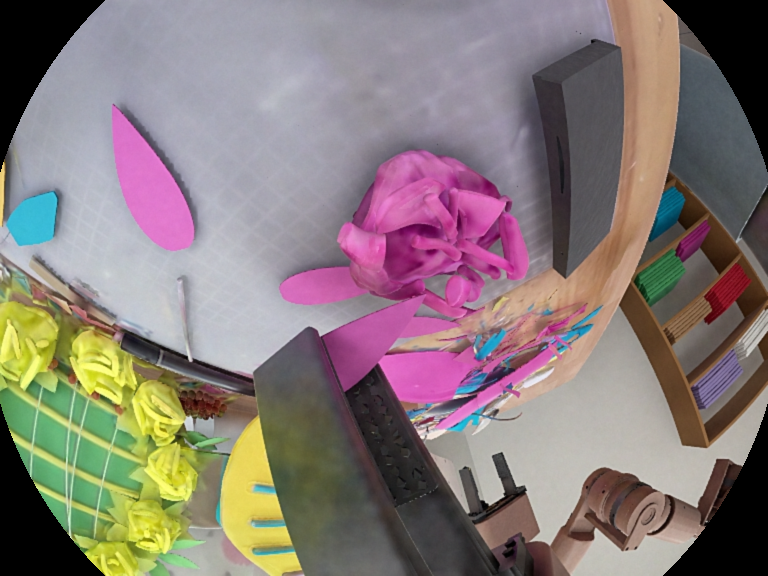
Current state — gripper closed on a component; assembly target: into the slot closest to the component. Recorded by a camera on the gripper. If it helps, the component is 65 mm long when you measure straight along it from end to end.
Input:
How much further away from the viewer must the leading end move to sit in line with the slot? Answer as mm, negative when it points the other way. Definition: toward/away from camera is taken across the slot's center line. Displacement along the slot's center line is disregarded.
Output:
2.4

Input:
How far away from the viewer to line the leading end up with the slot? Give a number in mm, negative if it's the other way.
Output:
2.4

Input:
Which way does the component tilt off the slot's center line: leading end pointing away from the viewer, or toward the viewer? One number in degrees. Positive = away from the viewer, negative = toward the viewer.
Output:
-1

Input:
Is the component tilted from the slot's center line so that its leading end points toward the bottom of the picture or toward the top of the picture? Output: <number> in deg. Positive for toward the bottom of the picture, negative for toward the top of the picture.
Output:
1

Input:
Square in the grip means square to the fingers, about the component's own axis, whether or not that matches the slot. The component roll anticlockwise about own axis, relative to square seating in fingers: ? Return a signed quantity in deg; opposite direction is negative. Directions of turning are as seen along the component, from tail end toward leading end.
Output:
14

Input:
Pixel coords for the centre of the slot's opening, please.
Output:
x=561, y=167

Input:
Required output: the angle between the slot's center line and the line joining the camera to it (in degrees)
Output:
52

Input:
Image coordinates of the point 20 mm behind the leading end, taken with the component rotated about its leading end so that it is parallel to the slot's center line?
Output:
x=374, y=334

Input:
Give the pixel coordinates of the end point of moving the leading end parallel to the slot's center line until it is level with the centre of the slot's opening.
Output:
x=568, y=170

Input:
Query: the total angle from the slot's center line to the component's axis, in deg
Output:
1
